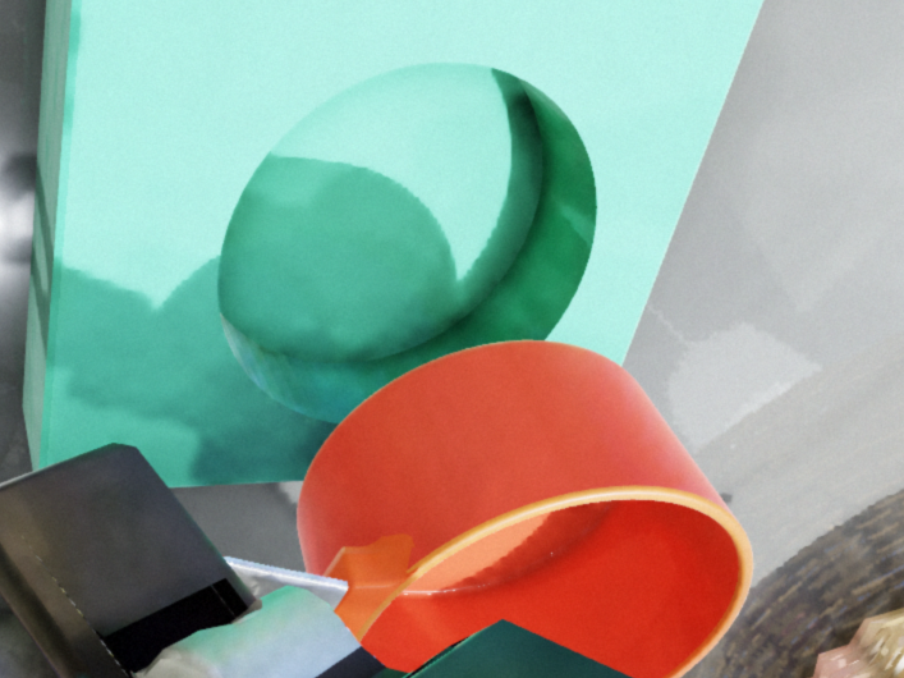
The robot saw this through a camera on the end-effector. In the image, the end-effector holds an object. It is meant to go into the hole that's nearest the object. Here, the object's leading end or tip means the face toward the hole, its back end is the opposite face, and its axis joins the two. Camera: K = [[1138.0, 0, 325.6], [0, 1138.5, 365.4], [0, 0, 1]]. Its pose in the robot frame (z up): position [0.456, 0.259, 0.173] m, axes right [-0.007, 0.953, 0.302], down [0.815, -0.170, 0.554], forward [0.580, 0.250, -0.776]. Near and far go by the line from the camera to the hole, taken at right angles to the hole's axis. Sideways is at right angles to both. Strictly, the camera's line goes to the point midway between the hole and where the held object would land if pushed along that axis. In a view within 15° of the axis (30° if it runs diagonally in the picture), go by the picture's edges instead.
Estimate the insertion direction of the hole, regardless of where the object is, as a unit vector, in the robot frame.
[0.00, 0.00, -1.00]
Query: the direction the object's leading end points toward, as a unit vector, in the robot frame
[-0.13, 0.07, -0.99]
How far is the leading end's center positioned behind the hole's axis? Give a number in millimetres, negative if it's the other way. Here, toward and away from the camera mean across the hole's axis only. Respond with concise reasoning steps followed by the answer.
Leading end at (474, 472), hole at (415, 261)
Gap along the axis ≈ 19.9 mm
Pushed straight in, it lands at (428, 401)
Its miss has a component of 122.4 px away from the viewer
Scale that way ≈ 4.57 px/mm
Offset = 122.4 / 4.57 = 26.8 mm
=> 26.8
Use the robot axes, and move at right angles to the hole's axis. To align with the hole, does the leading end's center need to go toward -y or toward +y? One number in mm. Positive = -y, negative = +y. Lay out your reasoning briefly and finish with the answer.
Move to the right ≈ 11.5 mm, along [-0.52, 0.86, 0.00]
Move away from the viewer ≈ -26.8 mm, along [0.86, 0.52, 0.00]
y: 11.5 × 0.86 + -26.8 × 0.52 = -4.0 mm
=> 4.0
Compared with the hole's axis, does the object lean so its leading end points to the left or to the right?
Right
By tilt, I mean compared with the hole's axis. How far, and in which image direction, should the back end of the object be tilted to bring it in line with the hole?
8° to the right
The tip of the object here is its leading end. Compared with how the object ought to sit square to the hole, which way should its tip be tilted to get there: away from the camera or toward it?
Away from the camera
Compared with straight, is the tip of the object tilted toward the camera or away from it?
The tip is tilted 4° toward the camera.
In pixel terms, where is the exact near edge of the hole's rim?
(315, 107)
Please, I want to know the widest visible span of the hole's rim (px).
410 px
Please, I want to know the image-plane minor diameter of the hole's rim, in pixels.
328 px
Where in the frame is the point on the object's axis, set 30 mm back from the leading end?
(541, 627)
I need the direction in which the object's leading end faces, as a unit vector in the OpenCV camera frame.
[-0.23, -0.67, 0.71]
